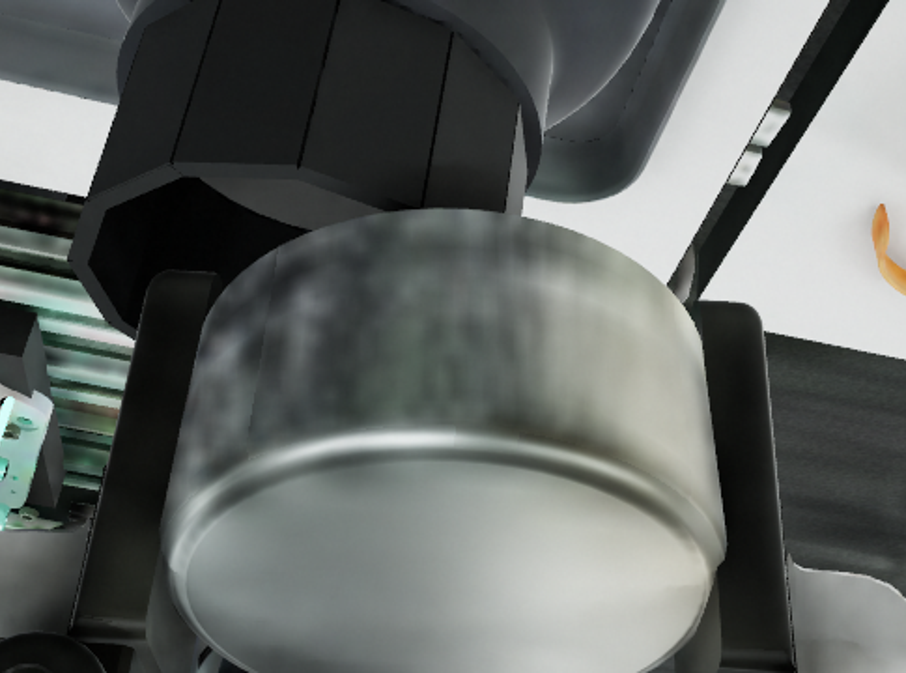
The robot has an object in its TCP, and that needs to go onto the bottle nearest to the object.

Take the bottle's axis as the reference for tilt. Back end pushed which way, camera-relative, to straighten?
Away from the camera.

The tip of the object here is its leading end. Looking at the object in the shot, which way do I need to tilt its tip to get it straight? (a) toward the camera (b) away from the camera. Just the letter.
a

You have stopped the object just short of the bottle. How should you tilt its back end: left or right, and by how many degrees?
Left, 4°

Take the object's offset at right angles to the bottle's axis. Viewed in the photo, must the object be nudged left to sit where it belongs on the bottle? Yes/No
Yes
